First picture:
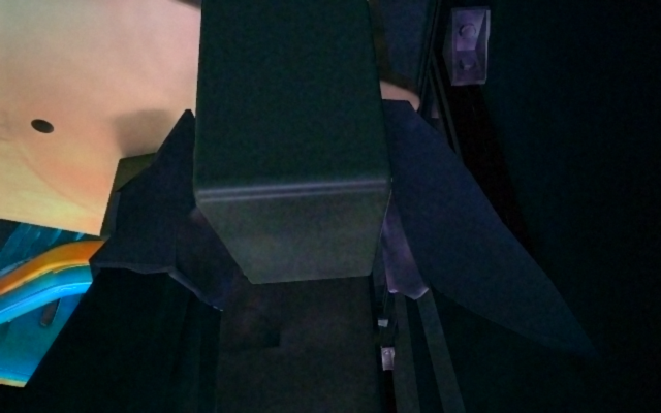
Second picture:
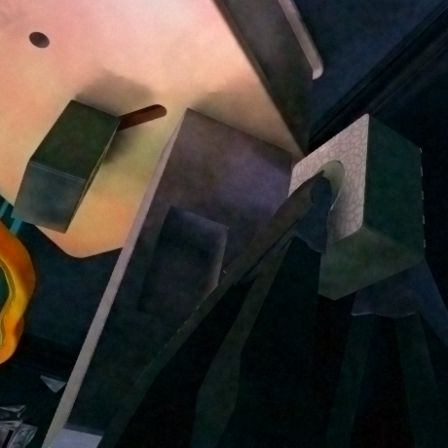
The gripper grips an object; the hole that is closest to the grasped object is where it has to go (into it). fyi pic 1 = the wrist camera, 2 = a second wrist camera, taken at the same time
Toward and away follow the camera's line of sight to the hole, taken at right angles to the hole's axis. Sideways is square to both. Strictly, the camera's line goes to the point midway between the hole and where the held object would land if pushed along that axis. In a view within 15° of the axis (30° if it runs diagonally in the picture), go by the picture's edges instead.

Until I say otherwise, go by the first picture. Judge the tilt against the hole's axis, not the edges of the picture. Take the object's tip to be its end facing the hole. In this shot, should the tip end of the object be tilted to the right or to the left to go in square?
It should be tilted to the right.
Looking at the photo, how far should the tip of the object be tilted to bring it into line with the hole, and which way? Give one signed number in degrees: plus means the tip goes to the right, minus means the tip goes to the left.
3°
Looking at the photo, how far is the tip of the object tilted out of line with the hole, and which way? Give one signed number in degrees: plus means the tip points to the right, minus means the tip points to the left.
-3°
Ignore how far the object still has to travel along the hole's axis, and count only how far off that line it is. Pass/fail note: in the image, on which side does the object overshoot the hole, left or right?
Right
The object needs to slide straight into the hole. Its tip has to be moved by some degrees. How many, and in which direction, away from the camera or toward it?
12 degrees, toward the camera.
